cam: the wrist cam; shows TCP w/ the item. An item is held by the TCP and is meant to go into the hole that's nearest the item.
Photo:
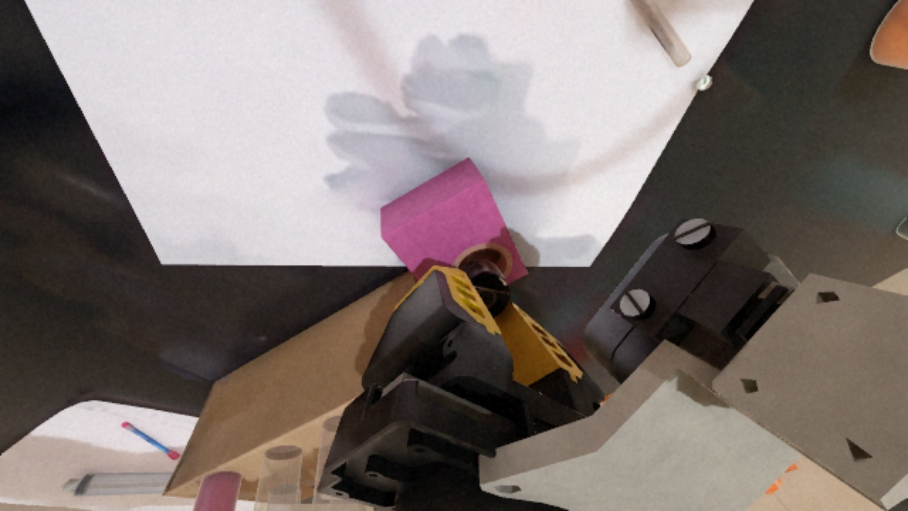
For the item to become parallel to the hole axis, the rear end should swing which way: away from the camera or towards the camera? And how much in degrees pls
Away, 15.8°
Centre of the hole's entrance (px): (482, 269)
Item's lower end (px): (477, 281)
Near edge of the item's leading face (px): (468, 261)
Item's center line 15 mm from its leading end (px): (482, 294)
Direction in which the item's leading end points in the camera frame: [-0.13, -0.38, 0.91]
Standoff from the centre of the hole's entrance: 4.6 mm
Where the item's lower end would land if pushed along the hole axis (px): (475, 277)
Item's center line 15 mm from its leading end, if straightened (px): (484, 299)
